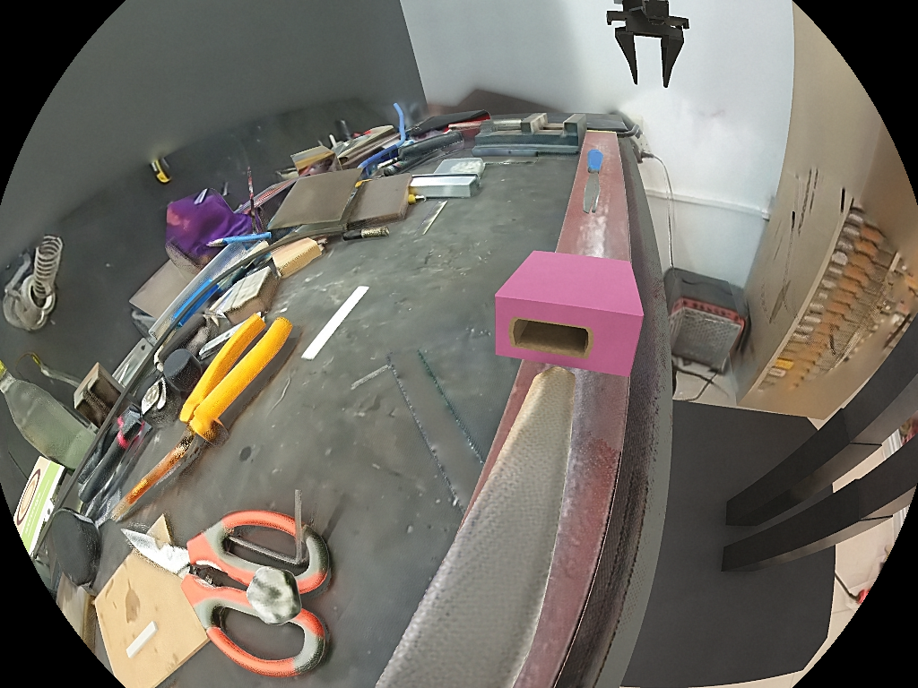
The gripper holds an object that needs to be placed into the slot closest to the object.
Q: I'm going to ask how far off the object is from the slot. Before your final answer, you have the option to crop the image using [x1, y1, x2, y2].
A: [450, 270, 720, 540]
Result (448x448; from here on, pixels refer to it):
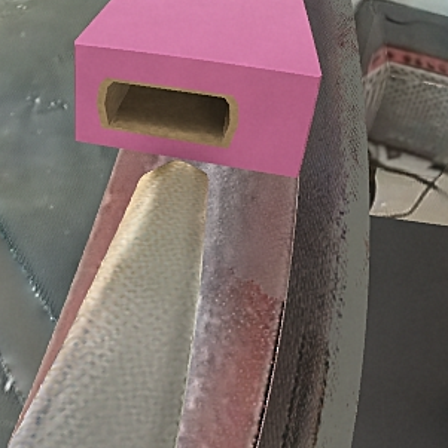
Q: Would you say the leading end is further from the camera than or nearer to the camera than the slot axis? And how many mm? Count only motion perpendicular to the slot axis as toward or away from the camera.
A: further, 6.8 mm
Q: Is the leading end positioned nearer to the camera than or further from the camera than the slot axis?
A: further
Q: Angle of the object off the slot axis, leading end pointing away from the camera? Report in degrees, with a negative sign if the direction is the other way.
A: -1.0
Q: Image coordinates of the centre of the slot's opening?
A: (166, 112)
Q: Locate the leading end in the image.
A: (183, 164)
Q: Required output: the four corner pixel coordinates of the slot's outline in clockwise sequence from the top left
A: (105, 80), (233, 98), (226, 145), (104, 125)
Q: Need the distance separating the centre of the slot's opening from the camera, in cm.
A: 8.4 cm
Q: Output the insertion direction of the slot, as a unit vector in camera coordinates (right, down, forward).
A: [0.40, -0.47, 0.79]
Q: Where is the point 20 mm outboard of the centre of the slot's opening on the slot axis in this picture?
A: (138, 187)
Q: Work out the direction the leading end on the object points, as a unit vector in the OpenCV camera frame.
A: [0.39, -0.49, 0.78]
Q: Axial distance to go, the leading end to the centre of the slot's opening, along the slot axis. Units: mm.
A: 1.8 mm
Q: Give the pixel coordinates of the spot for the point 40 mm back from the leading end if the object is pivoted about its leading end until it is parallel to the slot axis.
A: (116, 373)
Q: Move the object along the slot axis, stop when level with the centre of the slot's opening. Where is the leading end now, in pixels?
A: (185, 158)
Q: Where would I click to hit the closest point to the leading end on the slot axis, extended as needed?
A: (164, 117)
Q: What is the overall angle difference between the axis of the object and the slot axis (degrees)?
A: 1.2°
